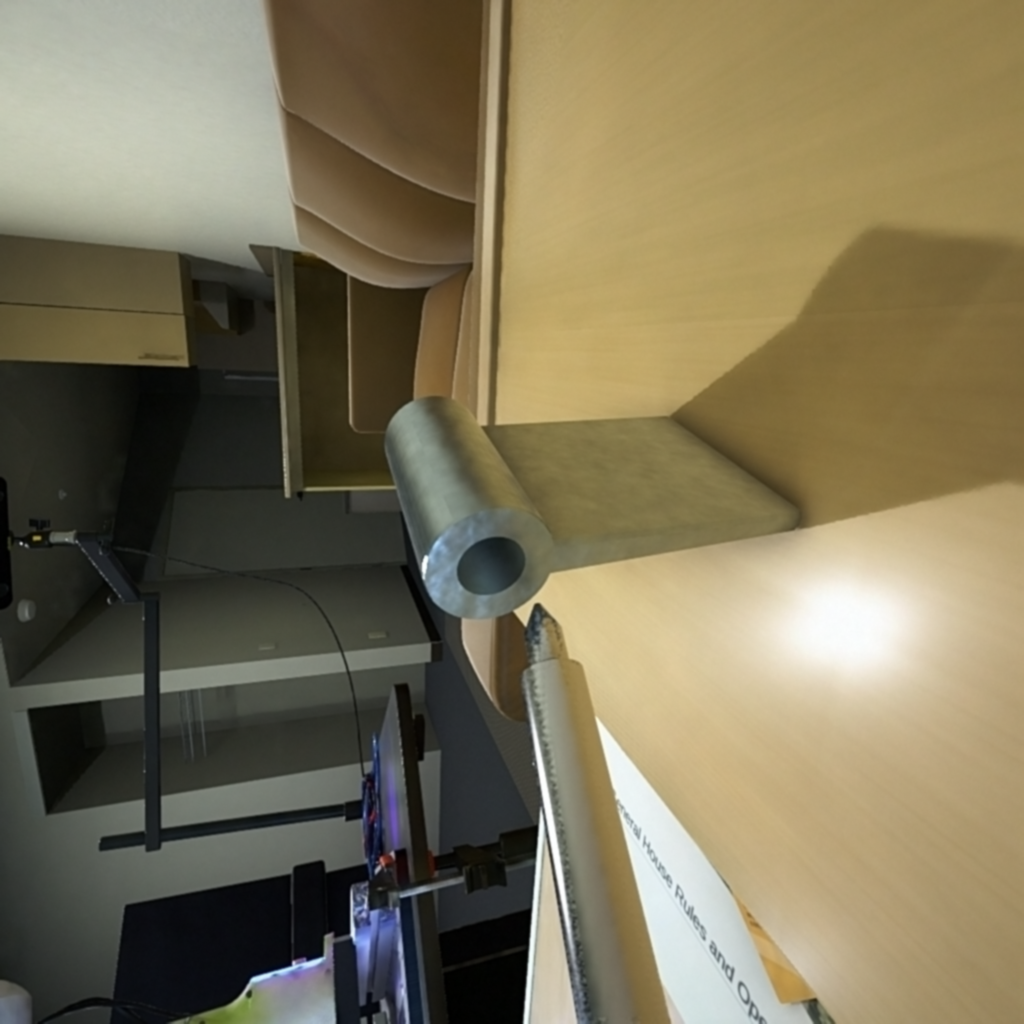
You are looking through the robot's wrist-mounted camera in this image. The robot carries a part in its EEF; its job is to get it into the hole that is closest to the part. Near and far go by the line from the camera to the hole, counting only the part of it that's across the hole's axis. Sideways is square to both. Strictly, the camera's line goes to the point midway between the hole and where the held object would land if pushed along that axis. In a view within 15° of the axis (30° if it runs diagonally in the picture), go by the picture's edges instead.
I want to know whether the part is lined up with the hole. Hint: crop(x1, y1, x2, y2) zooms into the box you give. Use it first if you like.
crop(340, 510, 710, 880)
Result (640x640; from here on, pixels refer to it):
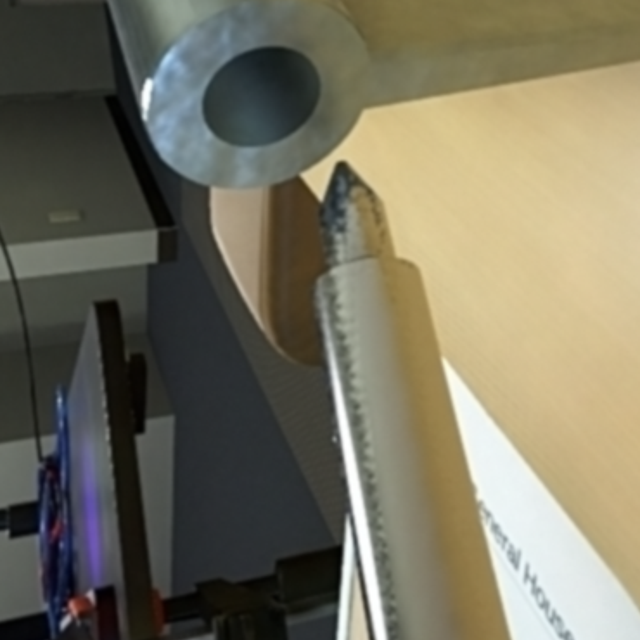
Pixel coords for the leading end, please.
(341, 163)
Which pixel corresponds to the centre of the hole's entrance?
(262, 98)
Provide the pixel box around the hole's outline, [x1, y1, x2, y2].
[202, 46, 320, 147]
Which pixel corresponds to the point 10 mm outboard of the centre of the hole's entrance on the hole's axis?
(295, 169)
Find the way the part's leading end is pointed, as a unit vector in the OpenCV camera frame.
[-0.14, -0.74, 0.66]
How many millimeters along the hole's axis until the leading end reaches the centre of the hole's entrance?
2.9 mm
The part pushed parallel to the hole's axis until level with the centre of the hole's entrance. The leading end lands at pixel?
(331, 144)
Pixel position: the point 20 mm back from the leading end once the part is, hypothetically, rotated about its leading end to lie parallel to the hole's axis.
(429, 329)
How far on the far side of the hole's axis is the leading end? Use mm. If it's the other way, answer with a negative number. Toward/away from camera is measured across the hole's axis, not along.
8.8
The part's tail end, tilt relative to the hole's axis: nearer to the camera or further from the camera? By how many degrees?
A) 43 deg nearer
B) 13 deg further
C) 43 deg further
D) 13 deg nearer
B
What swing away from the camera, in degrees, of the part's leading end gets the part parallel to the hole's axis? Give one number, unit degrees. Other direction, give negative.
13
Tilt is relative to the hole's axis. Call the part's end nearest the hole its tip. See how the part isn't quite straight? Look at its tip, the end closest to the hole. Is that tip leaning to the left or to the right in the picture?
Right
